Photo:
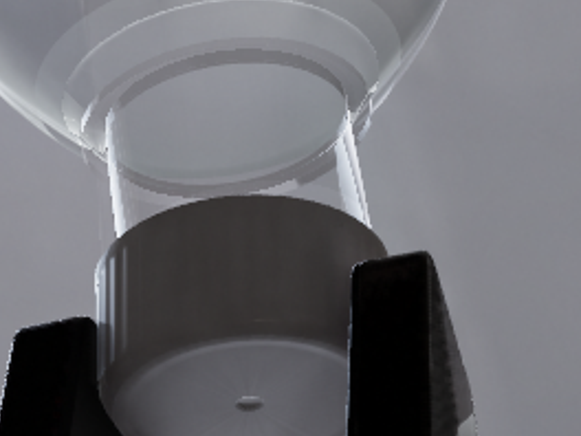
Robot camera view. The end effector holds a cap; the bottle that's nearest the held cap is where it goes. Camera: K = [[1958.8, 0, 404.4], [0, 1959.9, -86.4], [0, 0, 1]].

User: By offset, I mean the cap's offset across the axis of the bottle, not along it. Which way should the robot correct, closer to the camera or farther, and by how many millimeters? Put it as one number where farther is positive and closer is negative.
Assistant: -1 mm

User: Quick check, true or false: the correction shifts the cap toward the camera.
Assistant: True

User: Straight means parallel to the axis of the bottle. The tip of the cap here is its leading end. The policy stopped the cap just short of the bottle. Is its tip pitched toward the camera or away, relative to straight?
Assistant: Its tip is pitched away from the camera.

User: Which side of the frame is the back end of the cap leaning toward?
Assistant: Left
